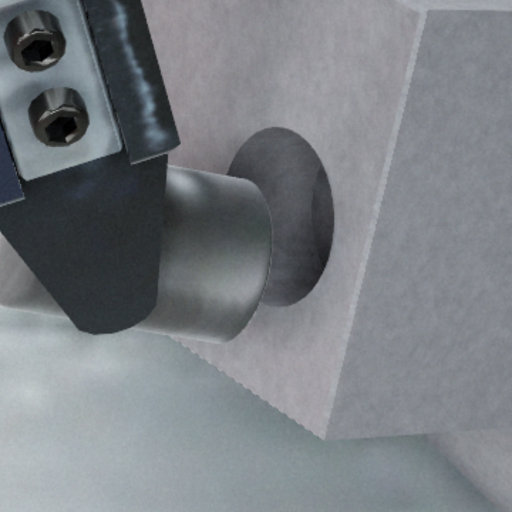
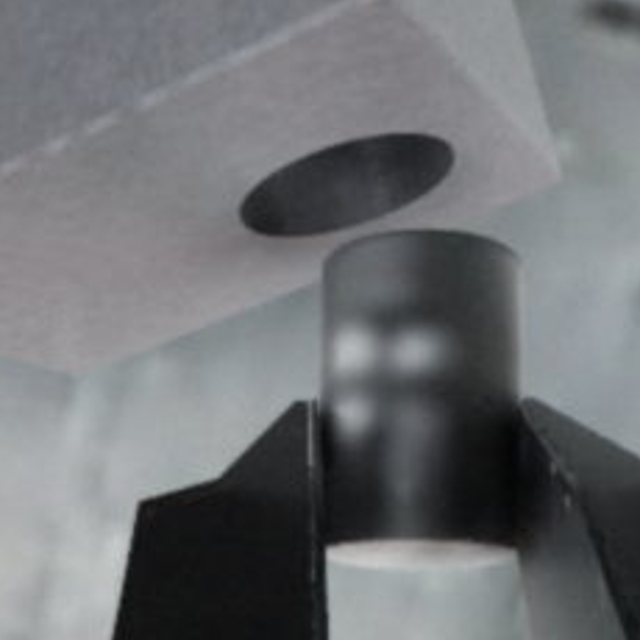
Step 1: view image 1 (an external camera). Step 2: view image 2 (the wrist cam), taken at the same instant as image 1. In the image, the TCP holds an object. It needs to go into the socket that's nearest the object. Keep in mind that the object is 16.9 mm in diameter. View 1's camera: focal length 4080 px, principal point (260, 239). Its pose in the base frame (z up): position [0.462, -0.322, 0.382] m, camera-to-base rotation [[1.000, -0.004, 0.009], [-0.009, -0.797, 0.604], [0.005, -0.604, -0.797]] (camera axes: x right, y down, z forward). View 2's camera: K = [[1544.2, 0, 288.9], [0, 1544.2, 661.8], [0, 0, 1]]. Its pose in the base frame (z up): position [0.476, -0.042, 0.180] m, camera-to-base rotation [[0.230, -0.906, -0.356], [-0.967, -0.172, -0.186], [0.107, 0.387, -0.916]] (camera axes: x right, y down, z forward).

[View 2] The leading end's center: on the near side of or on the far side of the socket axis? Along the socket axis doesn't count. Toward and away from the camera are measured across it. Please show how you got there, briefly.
View 2: leading end at (421, 262), socket at (347, 188)
View 1: leading end at (235, 262), socket at (276, 217)
Let g be the gap along the axis, d the offset away from view 2's camera, and s the offset to the right in view 2
s ≈ 4.4 mm
In view 2 it looks 7.5 mm out along the axis: 0.93 g + 0.36 d - 0.01 s = 7.5
In view 1 it looks 4.5 mm across the axis (down is positive): 0.79 d + 0.61 s = 4.5
Solving: g = 7.2 mm, d = 2.3 mm
So: Far side
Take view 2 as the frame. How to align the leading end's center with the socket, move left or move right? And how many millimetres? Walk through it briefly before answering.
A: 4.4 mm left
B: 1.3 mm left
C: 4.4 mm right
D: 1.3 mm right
Leading end at (421, 262), socket at (347, 188)
Gap along the axis ≈ 7.2 mm
Pushed straight in, it lands at (400, 181)
Its miss has a component of 53.0 px right
Scale that way ≈ 11.94 px/mm
Offset = 53.0 / 11.94 = 4.4 mm
So: A
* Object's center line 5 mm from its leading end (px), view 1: (192, 254)
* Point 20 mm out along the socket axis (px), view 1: (122, 221)
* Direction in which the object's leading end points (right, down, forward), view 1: [0.88, 0.16, 0.45]
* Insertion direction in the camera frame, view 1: [0.78, -0.02, 0.63]
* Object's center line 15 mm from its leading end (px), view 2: (419, 436)
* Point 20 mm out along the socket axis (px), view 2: (407, 414)
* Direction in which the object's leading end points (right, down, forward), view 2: [0.02, -1.00, 0.07]
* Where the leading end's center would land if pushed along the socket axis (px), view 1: (290, 260)
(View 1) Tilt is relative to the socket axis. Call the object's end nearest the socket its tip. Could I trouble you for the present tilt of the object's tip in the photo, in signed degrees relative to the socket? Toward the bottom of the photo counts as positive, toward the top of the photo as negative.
+10°
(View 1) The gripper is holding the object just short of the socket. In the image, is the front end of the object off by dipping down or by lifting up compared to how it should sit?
down
